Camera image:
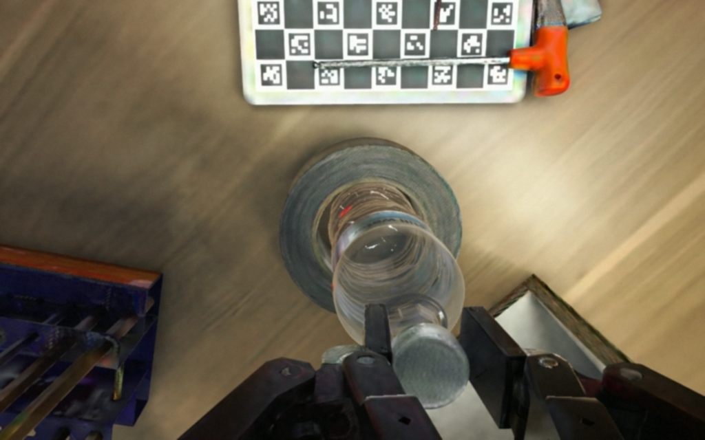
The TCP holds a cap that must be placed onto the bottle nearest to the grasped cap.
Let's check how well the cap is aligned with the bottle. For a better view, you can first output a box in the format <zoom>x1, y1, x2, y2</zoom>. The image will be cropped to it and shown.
<zoom>340, 250, 510, 420</zoom>
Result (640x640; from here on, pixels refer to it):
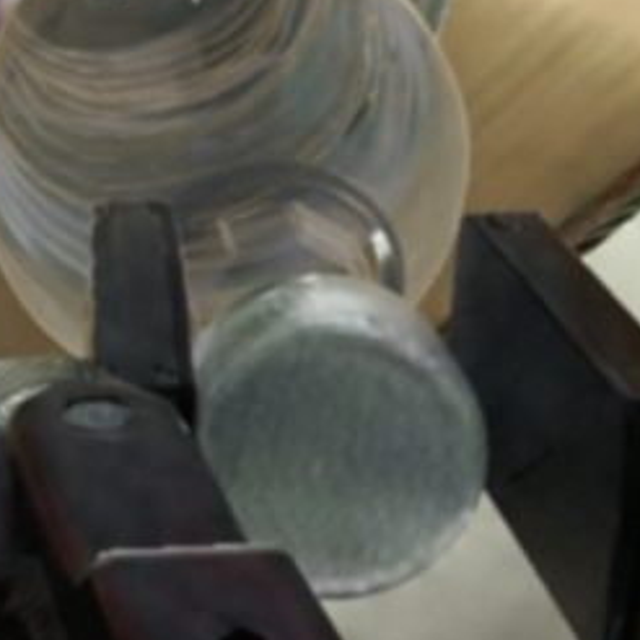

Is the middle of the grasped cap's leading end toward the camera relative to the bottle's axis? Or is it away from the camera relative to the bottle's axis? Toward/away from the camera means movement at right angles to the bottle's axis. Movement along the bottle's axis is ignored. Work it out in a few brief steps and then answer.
Leading end at [317, 409], bottle at [282, 324]
Gap along the axis ≈ 26.5 mm
Pushed straight on, it lands at [268, 272]
Its miss has a component of 53.7 px toward the camera
Scale that way ≈ 8.67 px/mm
Offset = 53.7 / 8.67 = 6.2 mm
=> Toward
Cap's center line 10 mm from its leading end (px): [340, 468]
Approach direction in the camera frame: [-0.05, -0.26, 0.97]
